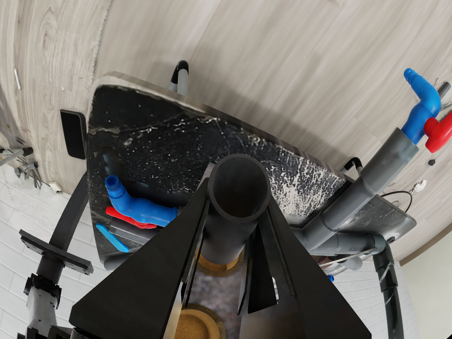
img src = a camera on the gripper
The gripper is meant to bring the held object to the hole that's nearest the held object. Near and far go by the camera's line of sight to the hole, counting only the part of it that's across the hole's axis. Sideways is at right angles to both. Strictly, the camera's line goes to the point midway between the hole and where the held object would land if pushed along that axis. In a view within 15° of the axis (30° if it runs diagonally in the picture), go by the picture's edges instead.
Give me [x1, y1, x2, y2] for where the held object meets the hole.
[100, 140, 280, 320]
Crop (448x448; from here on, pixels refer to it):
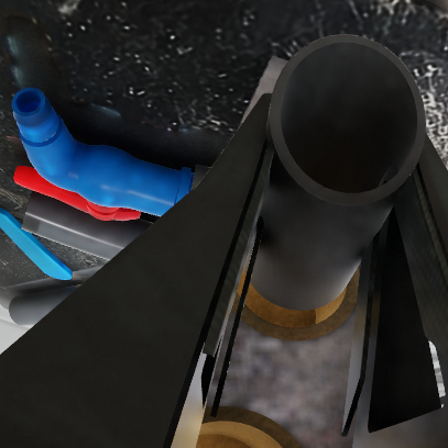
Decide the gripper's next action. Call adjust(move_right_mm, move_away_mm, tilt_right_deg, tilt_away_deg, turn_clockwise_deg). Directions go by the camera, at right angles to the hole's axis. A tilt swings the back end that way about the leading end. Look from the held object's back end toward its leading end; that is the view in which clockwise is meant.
adjust(-0.1, -1.8, 4, 1, 0)
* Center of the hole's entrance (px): (290, 272)
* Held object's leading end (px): (297, 260)
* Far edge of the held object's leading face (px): (319, 221)
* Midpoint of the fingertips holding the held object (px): (333, 133)
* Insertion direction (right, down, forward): [-0.25, 0.71, 0.66]
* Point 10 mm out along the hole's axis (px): (300, 255)
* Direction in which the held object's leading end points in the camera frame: [-0.19, 0.73, 0.66]
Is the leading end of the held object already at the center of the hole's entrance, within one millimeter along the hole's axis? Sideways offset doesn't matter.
No
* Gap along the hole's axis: 3.9 mm
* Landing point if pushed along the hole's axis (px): (294, 267)
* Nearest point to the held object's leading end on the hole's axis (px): (294, 266)
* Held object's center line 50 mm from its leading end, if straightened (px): (364, 134)
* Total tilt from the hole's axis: 3.8°
